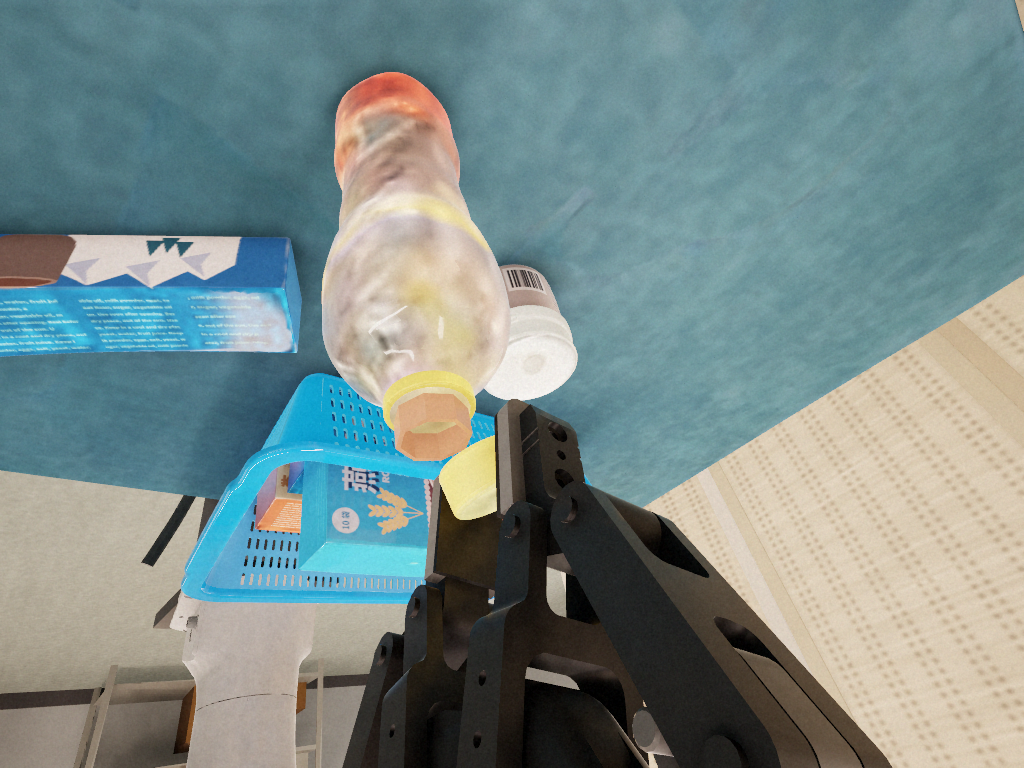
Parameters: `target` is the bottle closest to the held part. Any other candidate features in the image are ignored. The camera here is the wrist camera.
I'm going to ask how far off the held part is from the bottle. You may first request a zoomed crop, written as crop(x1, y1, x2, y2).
crop(350, 320, 660, 630)
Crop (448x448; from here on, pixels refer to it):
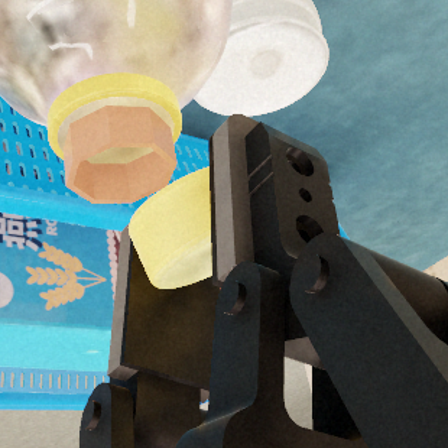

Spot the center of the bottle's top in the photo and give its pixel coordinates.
(121, 174)

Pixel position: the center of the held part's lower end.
(191, 197)

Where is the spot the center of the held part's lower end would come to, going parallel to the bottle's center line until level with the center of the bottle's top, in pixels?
(184, 162)

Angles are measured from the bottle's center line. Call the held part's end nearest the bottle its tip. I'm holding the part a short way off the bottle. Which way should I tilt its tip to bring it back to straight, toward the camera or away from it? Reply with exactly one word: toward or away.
away

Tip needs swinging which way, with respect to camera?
Away from the camera.

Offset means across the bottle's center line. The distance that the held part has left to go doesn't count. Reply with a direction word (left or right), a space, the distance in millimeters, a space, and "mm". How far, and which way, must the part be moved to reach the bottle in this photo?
left 13.6 mm

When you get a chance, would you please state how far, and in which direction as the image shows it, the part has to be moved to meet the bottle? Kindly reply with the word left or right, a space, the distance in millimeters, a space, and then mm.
left 13.6 mm

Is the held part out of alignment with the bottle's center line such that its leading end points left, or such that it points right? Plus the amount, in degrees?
left, 15 deg

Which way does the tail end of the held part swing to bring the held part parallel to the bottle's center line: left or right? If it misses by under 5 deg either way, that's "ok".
left
